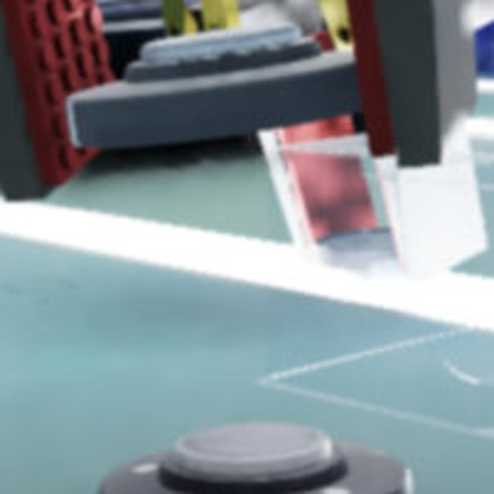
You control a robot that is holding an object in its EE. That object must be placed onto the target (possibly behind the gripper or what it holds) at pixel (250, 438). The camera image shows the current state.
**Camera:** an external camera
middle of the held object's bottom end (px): (230, 121)
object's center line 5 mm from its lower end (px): (224, 76)
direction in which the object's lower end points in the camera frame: [0.14, 0.97, 0.21]
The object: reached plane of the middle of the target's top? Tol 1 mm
no
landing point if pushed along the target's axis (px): (246, 433)
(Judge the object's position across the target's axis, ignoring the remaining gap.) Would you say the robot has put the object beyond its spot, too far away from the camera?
Yes
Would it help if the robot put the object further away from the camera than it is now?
No
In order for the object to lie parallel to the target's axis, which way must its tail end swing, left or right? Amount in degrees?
right, 5°
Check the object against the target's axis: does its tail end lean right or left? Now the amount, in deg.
left, 5°
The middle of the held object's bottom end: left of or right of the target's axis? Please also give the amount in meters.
0.000 m
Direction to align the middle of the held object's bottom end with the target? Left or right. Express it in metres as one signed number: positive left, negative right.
0.000
